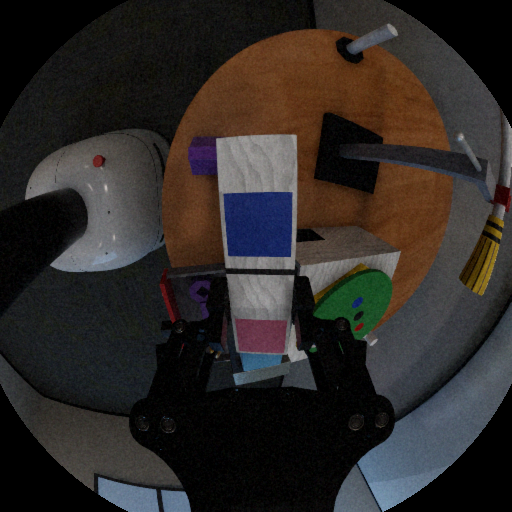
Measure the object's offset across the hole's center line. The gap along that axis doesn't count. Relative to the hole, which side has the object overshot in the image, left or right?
Right
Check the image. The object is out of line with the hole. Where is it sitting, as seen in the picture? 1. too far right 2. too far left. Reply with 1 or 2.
1
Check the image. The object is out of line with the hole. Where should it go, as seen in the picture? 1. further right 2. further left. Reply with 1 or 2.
2
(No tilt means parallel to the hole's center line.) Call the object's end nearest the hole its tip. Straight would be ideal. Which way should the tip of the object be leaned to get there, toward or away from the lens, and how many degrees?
Away from the lens, 4°
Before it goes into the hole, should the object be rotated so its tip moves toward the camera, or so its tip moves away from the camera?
It should be rotated so its tip moves away from the camera.
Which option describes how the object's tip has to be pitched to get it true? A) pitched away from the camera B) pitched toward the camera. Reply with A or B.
A
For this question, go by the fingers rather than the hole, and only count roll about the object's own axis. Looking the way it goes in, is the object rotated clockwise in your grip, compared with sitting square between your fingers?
Yes
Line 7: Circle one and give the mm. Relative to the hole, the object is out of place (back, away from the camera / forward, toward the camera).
Forward, toward the camera, 20 mm
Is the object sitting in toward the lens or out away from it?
in
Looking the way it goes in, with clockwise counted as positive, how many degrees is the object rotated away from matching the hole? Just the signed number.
+19
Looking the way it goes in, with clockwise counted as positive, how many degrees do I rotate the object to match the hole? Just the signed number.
-19
